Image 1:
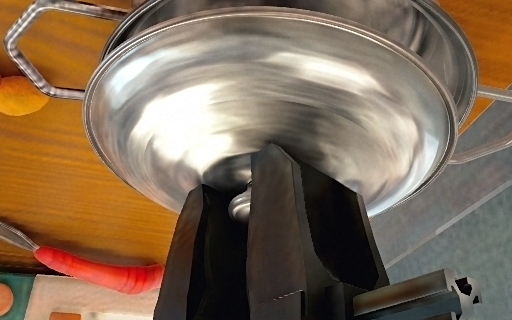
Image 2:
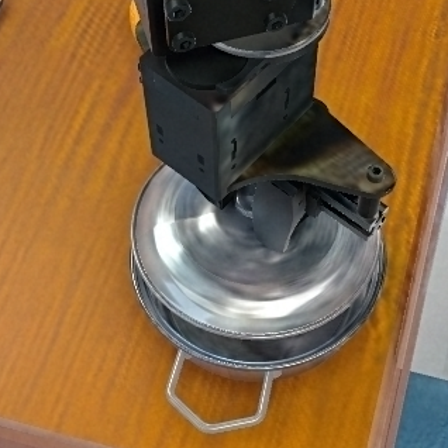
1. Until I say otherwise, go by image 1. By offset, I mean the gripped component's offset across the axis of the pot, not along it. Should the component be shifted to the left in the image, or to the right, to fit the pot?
It should be shifted to the right.
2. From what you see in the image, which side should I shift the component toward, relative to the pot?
The right
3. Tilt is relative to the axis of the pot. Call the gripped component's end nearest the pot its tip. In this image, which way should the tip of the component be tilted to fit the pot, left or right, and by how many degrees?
Left, 2 degrees
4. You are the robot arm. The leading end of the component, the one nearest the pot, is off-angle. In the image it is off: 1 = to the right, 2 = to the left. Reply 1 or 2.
1
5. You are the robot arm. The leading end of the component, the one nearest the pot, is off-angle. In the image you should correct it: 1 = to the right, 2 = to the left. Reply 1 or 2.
2
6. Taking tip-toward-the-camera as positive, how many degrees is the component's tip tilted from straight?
-2 degrees
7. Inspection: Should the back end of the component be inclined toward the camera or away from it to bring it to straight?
The back end should be inclined 2° away from the camera.
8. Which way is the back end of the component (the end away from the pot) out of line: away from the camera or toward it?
Toward it
